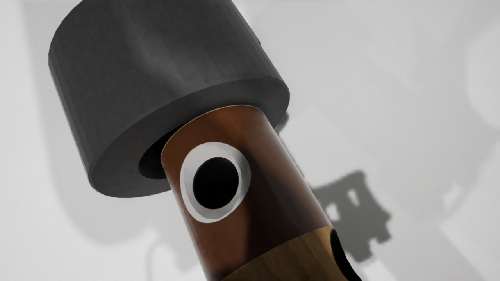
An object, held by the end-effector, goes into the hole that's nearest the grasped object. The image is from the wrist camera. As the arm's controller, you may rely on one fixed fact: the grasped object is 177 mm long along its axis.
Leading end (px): [216, 143]
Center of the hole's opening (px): [200, 146]
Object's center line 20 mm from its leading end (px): [248, 209]
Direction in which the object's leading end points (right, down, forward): [-0.43, -0.78, 0.45]
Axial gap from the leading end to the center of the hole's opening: 3.0 mm
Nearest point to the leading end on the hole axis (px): [204, 155]

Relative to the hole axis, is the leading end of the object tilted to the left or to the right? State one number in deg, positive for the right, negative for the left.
1

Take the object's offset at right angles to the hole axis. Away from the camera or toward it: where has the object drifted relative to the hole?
Toward it

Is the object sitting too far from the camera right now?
No

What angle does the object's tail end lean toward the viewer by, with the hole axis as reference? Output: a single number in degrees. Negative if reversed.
8

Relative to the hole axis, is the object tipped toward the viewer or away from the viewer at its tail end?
Toward
